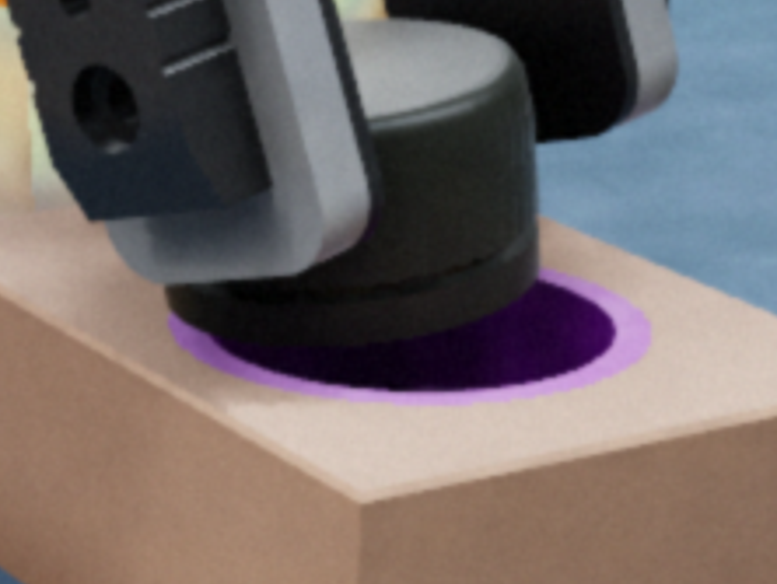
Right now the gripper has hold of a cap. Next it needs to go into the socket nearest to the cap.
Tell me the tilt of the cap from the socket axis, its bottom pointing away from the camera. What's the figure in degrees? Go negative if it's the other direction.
3
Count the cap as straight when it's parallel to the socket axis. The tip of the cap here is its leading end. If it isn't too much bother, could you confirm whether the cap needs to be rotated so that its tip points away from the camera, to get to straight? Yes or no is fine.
No
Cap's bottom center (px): [352, 281]
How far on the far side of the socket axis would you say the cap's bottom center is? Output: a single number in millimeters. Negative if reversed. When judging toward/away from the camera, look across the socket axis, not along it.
3.6
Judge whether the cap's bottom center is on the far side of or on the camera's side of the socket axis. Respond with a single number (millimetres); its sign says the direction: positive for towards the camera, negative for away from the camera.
-3.6
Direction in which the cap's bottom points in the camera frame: [0.13, 0.92, 0.36]
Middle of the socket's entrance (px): [408, 323]
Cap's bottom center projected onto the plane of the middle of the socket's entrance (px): [351, 307]
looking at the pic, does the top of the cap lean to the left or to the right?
left
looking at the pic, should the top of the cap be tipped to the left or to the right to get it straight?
right
